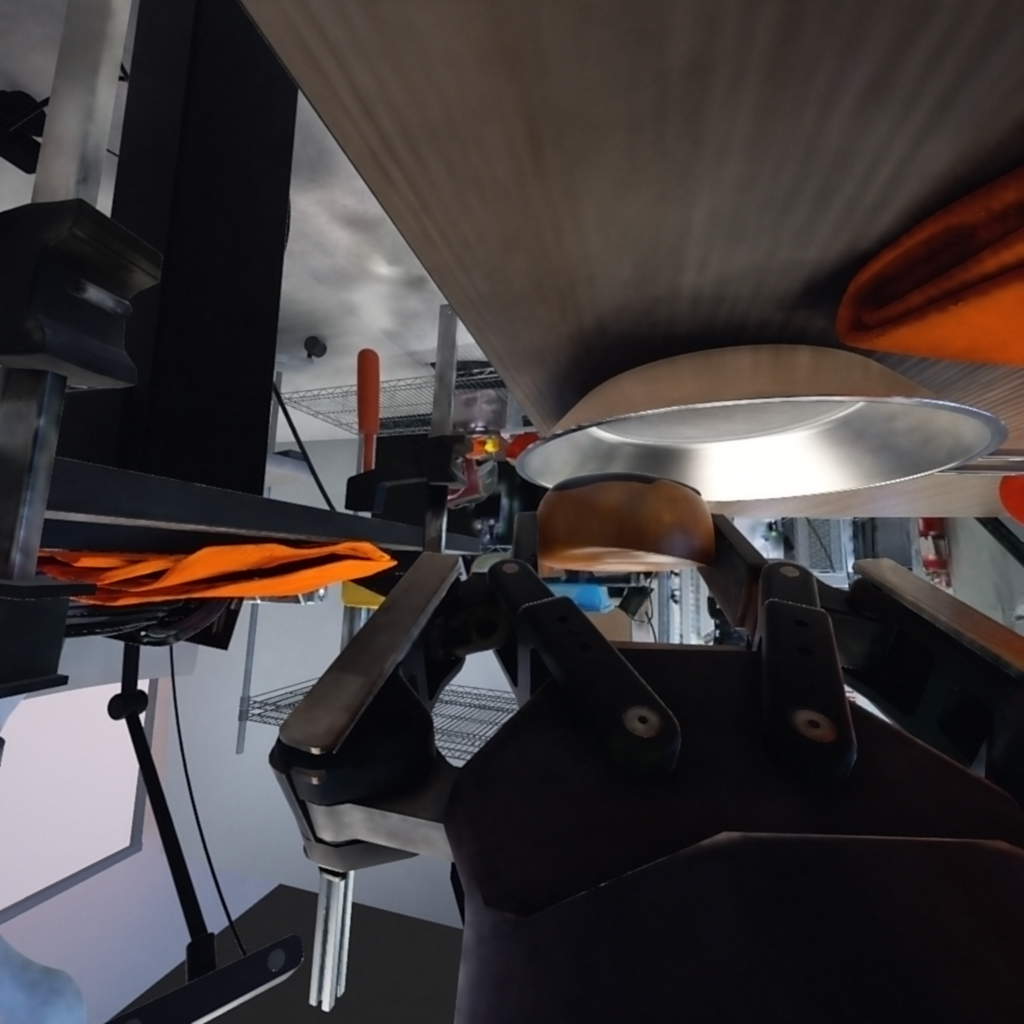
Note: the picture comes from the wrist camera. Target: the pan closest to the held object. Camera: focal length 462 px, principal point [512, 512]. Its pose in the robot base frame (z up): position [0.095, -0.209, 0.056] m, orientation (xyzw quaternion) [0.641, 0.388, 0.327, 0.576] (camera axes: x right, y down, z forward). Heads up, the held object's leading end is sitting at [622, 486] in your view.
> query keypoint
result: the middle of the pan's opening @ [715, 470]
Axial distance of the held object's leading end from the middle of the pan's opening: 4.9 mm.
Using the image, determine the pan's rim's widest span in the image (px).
465 px

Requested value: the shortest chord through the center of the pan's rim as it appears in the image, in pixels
92 px

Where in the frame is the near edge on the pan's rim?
[744, 405]

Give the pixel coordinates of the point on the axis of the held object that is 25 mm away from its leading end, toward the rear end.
[621, 556]

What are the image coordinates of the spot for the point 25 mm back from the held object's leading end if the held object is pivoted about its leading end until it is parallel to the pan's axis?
[622, 557]

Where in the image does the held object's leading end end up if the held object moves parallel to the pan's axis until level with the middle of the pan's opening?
[622, 473]

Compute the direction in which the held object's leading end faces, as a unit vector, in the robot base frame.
[0.08, -0.01, -1.00]

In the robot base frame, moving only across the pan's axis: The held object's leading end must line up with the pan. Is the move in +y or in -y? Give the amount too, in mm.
+y, 30 mm

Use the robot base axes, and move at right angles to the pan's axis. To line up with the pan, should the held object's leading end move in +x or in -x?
+x

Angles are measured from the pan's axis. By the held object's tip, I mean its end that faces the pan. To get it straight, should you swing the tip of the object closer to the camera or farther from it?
closer

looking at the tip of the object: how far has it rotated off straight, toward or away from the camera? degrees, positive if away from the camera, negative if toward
+5°

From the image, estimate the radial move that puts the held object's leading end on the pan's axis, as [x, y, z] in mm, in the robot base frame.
[8.0, 29.8, 0.0]
